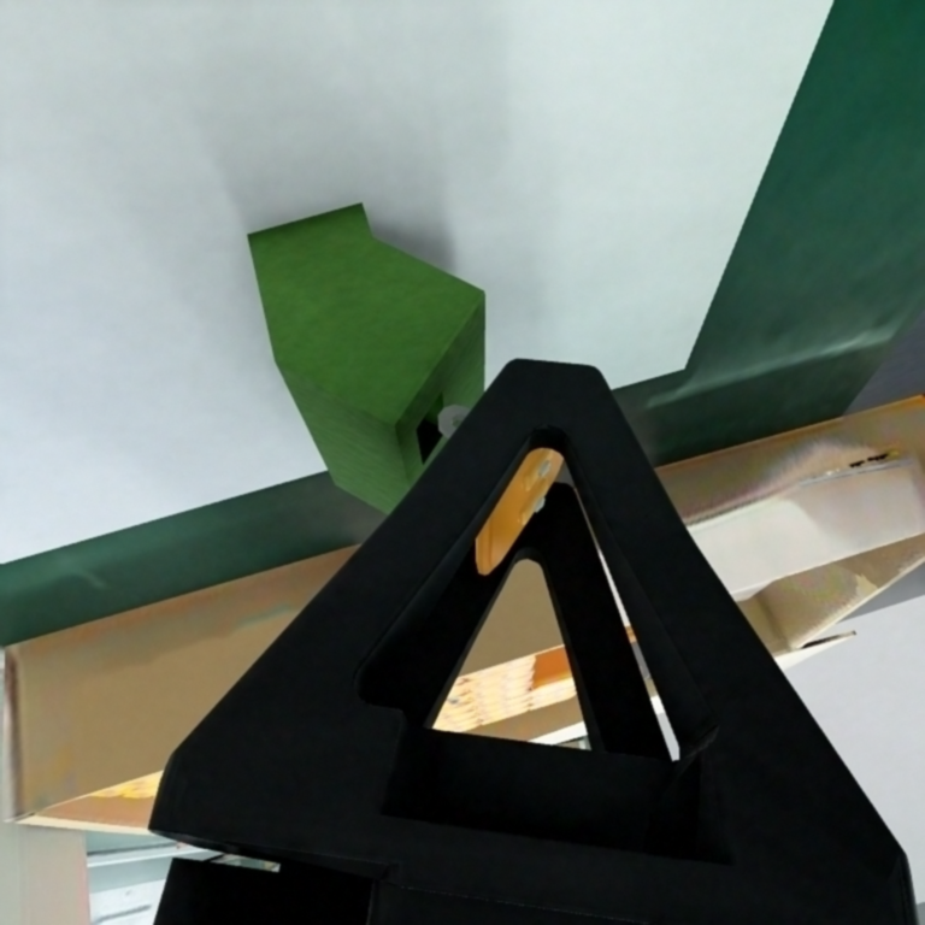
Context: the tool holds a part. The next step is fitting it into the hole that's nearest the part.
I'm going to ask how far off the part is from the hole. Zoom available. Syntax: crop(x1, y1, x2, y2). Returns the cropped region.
crop(390, 300, 610, 520)
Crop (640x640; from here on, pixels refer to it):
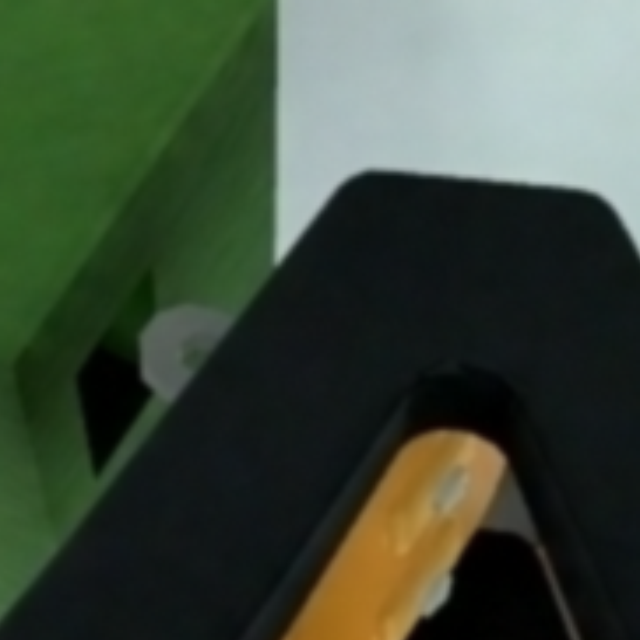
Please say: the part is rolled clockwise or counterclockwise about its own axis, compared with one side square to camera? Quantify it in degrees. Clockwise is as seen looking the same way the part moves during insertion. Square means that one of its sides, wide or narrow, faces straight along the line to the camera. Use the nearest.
Clockwise, 28°
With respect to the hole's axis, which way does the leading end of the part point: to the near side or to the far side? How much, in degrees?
Far side, 5°
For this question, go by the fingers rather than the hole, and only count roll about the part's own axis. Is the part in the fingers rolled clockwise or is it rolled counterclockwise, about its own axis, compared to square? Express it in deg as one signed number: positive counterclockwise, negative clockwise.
1
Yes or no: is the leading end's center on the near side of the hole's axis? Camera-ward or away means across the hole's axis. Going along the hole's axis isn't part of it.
Yes
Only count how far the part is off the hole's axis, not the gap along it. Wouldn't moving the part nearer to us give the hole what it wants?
No
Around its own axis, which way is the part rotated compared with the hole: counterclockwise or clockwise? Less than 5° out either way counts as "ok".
Clockwise
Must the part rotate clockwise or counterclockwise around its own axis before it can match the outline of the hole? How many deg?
Counterclockwise, 8°
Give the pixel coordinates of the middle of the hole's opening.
[122, 377]
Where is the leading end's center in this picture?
[152, 390]
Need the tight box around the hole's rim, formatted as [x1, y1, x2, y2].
[75, 264, 163, 481]
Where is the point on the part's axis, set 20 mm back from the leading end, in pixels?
[437, 540]
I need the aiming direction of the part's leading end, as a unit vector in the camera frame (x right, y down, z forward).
[-0.84, -0.45, 0.30]
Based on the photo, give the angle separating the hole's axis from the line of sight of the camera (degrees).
74°
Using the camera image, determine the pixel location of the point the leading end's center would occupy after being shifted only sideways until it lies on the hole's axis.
[184, 411]
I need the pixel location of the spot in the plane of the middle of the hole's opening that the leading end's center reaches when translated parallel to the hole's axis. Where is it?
[85, 354]
